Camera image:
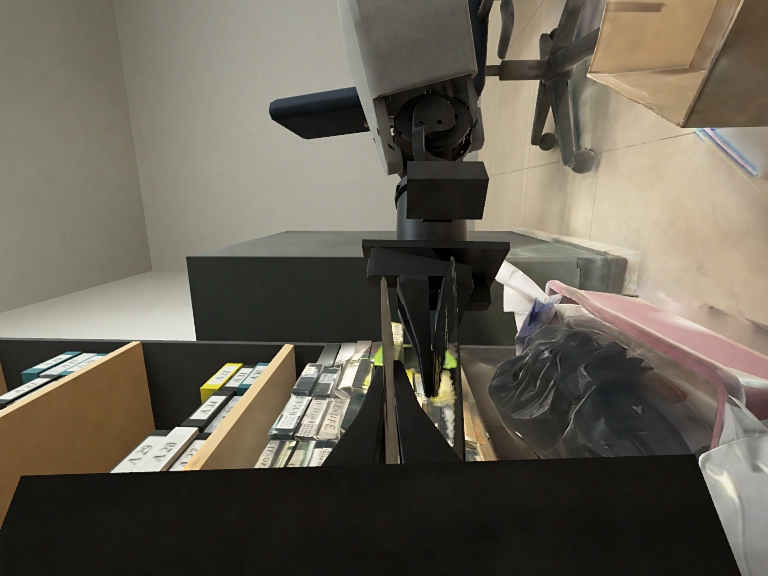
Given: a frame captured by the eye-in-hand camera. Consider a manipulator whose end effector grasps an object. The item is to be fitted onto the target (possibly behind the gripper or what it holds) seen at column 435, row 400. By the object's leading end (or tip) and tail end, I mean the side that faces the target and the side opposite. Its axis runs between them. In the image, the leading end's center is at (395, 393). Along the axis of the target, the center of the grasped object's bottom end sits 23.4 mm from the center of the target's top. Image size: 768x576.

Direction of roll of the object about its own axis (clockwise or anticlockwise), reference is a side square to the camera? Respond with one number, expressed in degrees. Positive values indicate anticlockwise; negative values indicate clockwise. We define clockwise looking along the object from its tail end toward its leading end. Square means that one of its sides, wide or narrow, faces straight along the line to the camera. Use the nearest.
0.7

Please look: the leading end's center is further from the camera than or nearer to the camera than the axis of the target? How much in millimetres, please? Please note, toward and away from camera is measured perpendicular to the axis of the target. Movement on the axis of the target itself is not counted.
Can't tell exactly from this view: probably between 7.0 mm nearer and 21.0 mm further. A closer look or another angle would help.

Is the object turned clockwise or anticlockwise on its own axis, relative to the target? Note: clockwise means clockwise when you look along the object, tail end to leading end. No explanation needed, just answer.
clockwise

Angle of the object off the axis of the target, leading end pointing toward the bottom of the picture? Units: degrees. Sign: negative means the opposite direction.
-3.4

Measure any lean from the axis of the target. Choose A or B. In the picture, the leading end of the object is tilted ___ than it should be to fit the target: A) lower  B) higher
B

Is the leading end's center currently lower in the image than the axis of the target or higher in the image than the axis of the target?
higher

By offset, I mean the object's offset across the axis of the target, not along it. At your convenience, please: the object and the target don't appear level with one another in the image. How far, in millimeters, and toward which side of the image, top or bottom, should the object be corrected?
Toward the bottom, 3.7 mm

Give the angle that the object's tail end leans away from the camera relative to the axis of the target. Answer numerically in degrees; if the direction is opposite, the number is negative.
-0.2

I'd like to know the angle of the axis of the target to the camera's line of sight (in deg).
85.2

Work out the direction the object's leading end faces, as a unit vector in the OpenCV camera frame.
[1.00, -0.05, -0.03]

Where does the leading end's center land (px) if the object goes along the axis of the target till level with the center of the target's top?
(433, 394)

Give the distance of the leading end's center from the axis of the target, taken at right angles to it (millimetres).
12.7
